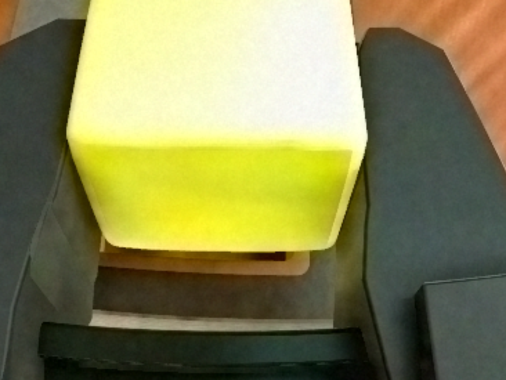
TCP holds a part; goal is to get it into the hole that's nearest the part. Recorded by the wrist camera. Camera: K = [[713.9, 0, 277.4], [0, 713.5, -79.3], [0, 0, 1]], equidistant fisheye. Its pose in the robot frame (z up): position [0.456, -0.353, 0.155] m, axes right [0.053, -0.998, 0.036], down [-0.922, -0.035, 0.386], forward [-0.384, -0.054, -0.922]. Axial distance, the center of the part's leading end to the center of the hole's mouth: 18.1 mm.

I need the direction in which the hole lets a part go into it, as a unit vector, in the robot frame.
[-0.89, 0.00, -0.45]

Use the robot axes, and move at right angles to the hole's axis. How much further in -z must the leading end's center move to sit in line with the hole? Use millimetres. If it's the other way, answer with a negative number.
5.2

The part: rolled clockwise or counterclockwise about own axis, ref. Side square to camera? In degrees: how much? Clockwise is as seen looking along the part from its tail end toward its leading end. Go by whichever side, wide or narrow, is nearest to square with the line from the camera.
Clockwise, 3°

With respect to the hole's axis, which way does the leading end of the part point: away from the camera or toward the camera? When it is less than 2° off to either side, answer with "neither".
Toward

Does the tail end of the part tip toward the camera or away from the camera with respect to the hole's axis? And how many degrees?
Away, 8°

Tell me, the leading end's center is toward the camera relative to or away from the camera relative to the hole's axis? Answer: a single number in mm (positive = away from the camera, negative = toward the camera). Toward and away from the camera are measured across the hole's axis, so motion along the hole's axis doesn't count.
-6.3

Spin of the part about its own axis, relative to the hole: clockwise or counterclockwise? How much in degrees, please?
Counterclockwise, 1°

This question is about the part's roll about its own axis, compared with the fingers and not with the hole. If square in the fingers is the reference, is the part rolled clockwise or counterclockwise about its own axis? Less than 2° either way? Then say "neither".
neither

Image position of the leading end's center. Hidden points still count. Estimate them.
(221, 157)

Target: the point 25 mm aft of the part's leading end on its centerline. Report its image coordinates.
(217, 47)

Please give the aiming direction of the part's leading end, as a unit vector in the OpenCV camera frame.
[-0.04, 0.75, 0.67]

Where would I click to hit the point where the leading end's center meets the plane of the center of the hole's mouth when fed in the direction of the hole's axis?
(222, 197)

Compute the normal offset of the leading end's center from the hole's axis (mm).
7.6 mm
